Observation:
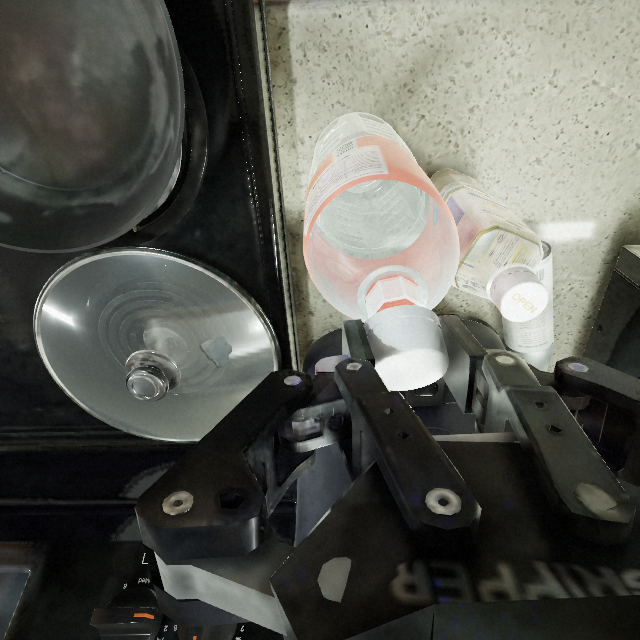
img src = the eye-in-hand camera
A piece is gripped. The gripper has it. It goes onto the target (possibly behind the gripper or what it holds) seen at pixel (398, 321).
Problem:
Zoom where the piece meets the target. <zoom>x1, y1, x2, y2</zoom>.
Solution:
<zoom>320, 210, 480, 370</zoom>
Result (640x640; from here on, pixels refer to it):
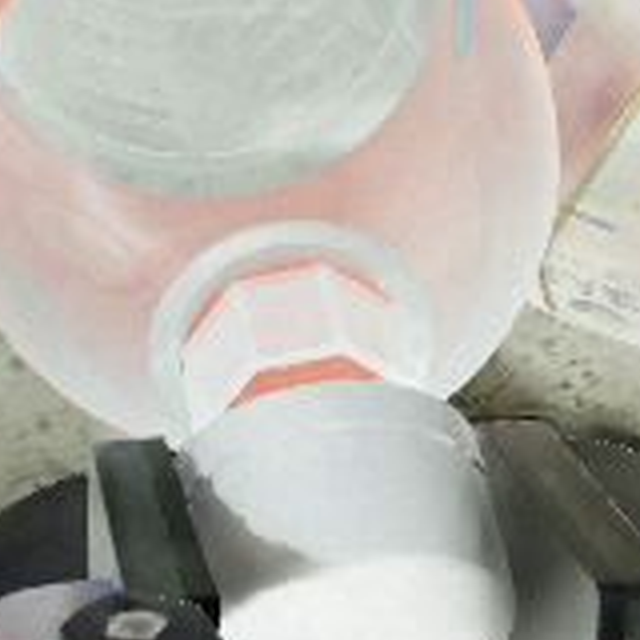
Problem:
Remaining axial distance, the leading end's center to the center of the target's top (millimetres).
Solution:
9.0 mm
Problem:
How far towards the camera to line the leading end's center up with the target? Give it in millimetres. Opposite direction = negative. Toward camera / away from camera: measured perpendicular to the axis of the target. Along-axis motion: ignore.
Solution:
-2.9
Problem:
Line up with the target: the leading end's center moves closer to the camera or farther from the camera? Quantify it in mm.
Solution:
2.9 mm farther
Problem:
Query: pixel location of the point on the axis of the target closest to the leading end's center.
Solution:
(325, 497)
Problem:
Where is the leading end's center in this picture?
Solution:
(317, 474)
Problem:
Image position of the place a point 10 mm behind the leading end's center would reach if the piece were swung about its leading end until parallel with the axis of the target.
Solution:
(331, 534)
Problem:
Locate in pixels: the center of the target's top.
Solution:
(314, 447)
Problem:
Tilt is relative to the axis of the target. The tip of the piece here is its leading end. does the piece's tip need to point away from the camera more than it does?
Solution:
yes
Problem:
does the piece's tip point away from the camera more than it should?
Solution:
no
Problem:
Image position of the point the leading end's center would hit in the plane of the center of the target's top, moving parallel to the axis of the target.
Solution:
(305, 426)
